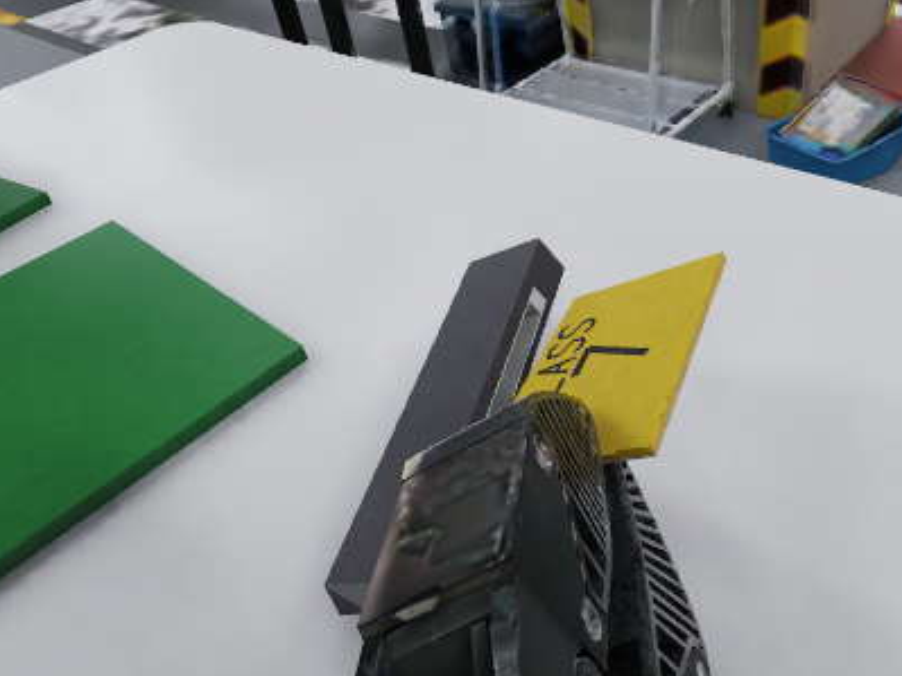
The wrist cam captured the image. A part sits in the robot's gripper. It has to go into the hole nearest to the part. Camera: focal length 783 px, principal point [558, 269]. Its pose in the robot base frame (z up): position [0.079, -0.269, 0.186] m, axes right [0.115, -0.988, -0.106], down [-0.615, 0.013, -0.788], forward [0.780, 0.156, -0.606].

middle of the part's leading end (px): [531, 379]
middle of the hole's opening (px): [498, 410]
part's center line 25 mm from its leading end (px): [607, 360]
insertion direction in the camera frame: [-0.78, 0.25, 0.57]
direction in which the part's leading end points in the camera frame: [-0.78, 0.27, 0.57]
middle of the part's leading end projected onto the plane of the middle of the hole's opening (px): [502, 386]
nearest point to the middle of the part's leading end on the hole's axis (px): [528, 404]
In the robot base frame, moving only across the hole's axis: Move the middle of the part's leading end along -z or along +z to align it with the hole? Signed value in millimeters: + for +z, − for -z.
-2.5
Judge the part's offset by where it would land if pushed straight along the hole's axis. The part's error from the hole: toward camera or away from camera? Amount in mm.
Away from camera, 3.5 mm.
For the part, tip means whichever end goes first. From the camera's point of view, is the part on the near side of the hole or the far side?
The far side.
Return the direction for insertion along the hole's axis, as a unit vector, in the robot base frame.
[0.20, 0.86, -0.47]
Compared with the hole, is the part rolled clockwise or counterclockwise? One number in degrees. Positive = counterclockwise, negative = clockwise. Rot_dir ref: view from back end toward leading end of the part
-13
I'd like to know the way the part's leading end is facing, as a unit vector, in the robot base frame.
[0.19, 0.86, -0.47]
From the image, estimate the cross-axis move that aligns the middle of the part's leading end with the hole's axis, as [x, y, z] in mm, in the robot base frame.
[-6.7, 0.2, -2.5]
